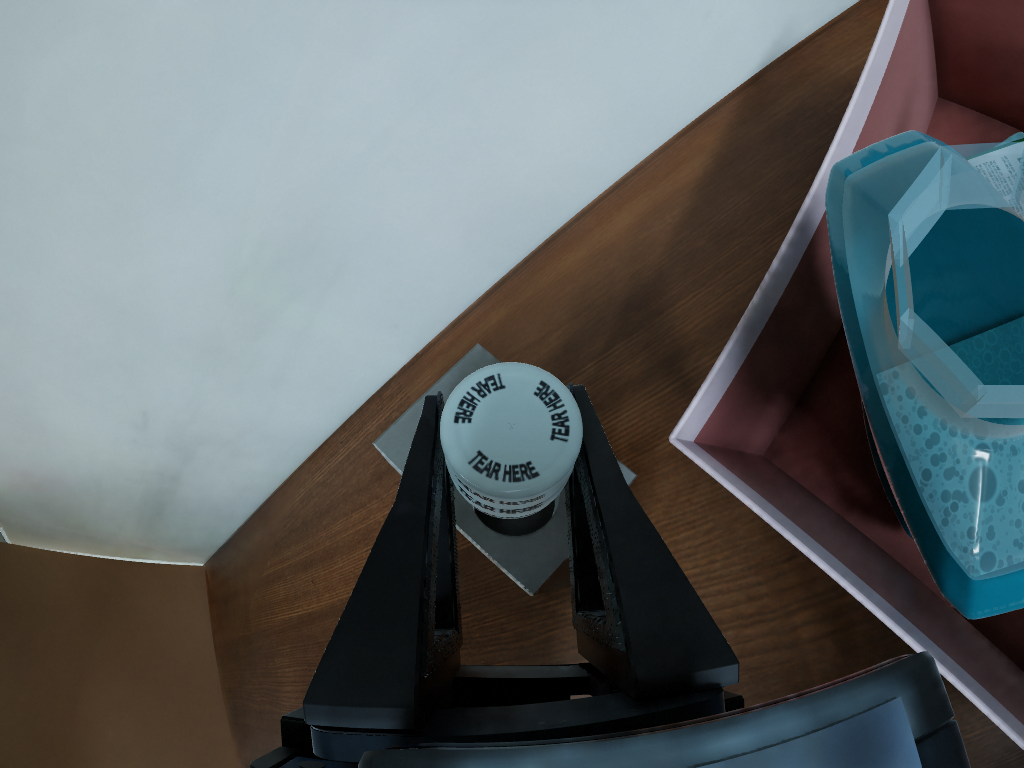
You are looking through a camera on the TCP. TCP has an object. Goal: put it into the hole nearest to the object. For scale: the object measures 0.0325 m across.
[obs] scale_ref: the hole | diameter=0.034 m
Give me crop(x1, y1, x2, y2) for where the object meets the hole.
crop(380, 400, 600, 620)
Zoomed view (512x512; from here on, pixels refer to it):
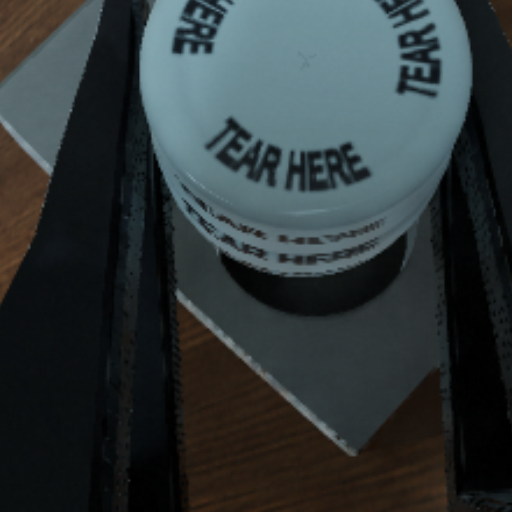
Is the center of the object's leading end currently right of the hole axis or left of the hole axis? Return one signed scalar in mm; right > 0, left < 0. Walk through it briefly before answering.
Leading end at (301, 145), hole at (314, 213)
Gap along the axis ≈ 53.4 mm
Pushed straight in, it lands at (300, 229)
Its miss has a component of 13.9 px left
Scale that way ≈ 6.15 px/mm
Offset = 13.9 / 6.15 = 2.3 mm
Final answer: -2.3
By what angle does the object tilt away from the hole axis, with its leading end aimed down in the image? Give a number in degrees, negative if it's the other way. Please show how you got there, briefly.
Leading end at (301, 145)
30 mm back along its center line: (305, 67)
If it were straight, that would be at (302, 61)
The difference has a component of 5.4 px down in the image
At about 10.13 px/mm, that's 5.4 / 10.13 = 0.5 mm
Its back end leans asin(0.5 / 30) = 1° that way, so its leading end points up in the image
Final answer: -1
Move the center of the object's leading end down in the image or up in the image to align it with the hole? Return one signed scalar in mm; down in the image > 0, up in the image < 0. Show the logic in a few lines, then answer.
Leading end at (301, 145), hole at (314, 213)
Gap along the axis ≈ 53.4 mm
Pushed straight in, it lands at (300, 229)
Its miss has a component of 16.0 px down in the image
Scale that way ≈ 5.99 px/mm
Offset = 16.0 / 5.99 = 2.7 mm
Final answer: -2.7
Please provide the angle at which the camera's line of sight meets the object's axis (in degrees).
14°
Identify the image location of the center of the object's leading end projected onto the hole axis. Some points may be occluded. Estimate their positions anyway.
(320, 123)
